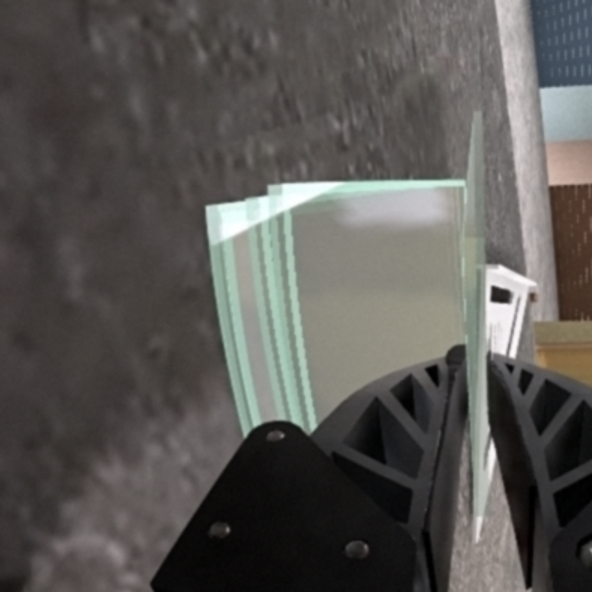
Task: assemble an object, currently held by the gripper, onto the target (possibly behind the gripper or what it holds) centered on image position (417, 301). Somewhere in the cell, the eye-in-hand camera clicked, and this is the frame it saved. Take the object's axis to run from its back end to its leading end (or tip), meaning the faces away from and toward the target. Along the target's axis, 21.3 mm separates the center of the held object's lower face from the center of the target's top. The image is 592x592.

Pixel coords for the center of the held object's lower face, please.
[472, 264]
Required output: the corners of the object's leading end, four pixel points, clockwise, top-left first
[473, 110], [476, 273], [476, 524], [462, 238]
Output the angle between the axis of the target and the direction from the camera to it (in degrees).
69°
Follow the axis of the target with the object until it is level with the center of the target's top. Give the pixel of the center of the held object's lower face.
[417, 265]
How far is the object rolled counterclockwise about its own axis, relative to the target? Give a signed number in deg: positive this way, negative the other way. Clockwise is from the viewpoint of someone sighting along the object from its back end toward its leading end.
17
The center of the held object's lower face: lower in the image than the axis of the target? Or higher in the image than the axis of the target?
higher
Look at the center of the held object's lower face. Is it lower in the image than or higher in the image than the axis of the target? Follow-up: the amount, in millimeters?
higher, 13.1 mm
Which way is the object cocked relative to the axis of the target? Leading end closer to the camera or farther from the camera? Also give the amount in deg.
closer, 13°
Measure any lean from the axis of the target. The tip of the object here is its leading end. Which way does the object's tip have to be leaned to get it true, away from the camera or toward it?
Away
